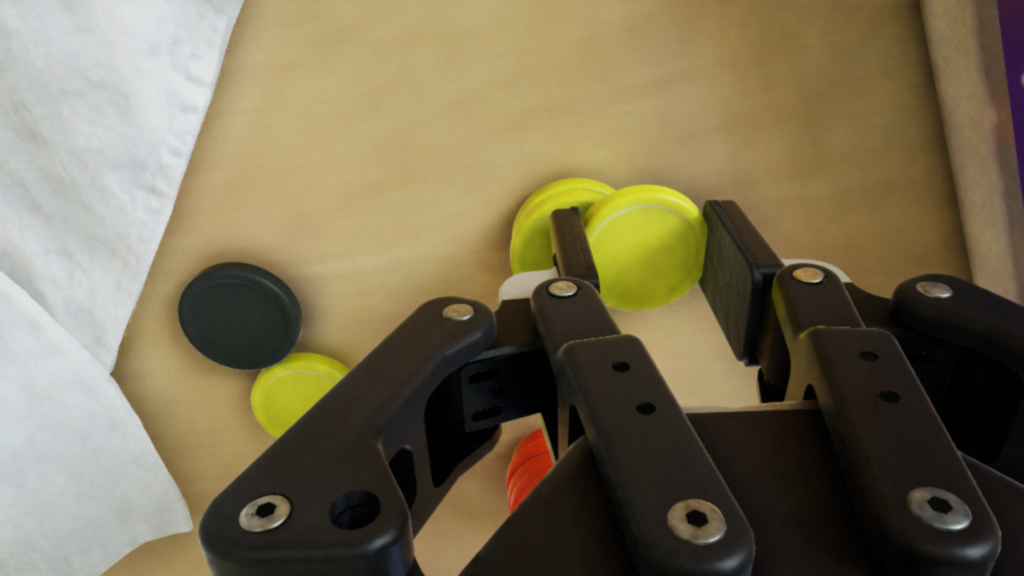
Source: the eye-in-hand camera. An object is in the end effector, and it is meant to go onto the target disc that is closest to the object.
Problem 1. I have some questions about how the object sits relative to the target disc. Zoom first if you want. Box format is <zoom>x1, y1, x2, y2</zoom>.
<zoom>480, 50, 870, 440</zoom>
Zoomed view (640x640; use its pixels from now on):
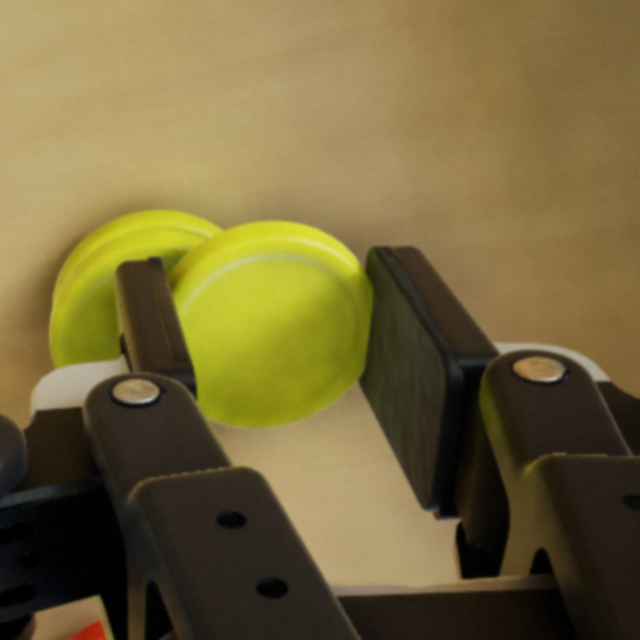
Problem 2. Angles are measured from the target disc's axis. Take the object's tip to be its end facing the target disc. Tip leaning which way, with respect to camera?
Toward the camera.
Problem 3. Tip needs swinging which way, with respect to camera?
Away from the camera.
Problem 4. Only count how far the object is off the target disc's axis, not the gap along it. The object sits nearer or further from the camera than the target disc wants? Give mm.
Nearer, 0.6 mm.
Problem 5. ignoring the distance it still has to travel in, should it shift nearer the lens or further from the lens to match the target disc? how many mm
further from the lens, 0.6 mm
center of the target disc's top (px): (157, 343)
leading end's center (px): (260, 319)
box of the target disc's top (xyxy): [51, 245, 265, 434]
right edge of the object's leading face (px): (370, 291)
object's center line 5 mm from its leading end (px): (266, 336)
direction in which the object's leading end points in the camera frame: [-0.02, -0.55, 0.84]
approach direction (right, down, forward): [0.00, -0.50, 0.87]
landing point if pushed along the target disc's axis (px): (258, 313)
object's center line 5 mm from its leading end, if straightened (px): (265, 335)
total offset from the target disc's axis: 15.2 mm
